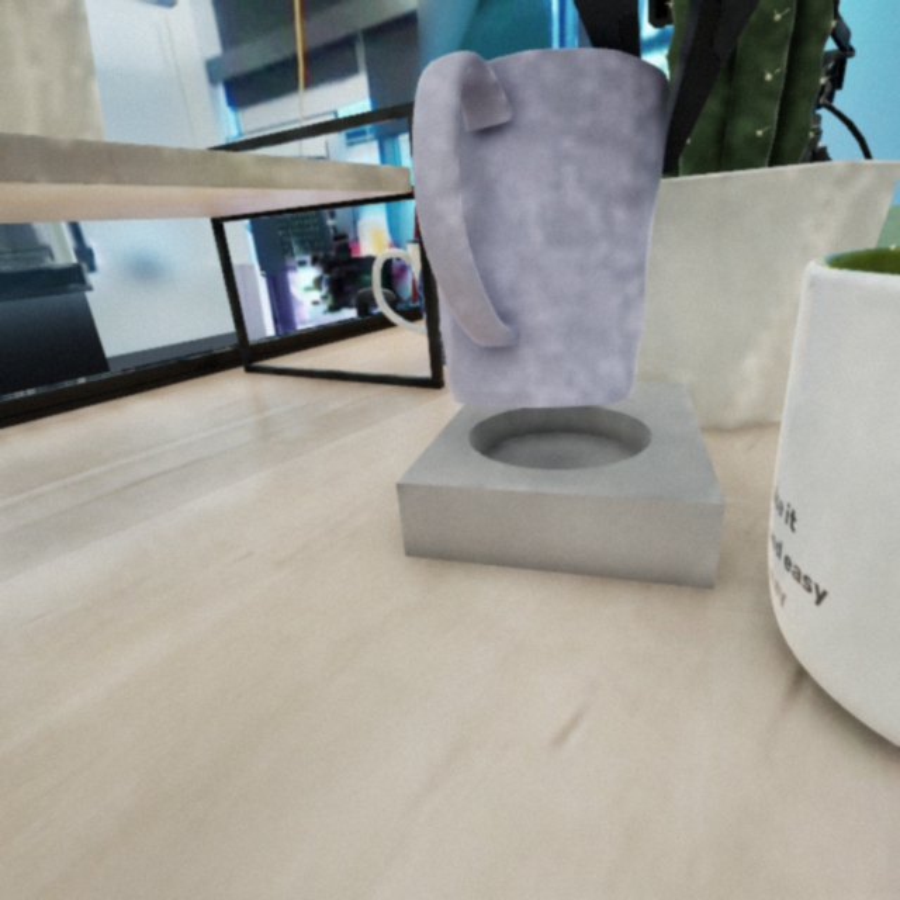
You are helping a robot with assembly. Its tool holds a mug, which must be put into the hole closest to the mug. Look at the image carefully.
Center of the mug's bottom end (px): x=539, y=396
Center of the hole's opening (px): x=557, y=432
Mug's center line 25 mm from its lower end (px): x=539, y=330
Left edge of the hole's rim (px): x=469, y=433
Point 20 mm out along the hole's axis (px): x=557, y=384
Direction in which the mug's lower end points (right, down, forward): [0.03, 0.98, 0.20]
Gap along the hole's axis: 16.9 mm
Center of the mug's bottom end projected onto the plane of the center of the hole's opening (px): x=540, y=436
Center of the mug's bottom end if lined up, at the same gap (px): x=557, y=392

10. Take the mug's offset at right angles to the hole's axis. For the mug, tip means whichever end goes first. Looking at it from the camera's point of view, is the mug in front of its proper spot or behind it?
front

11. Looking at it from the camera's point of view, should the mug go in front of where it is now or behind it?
behind

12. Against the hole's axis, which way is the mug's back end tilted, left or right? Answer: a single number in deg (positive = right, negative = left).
+1

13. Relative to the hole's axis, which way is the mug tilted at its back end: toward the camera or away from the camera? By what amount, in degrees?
11° away

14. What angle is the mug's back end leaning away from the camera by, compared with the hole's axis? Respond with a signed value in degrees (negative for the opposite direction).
+11
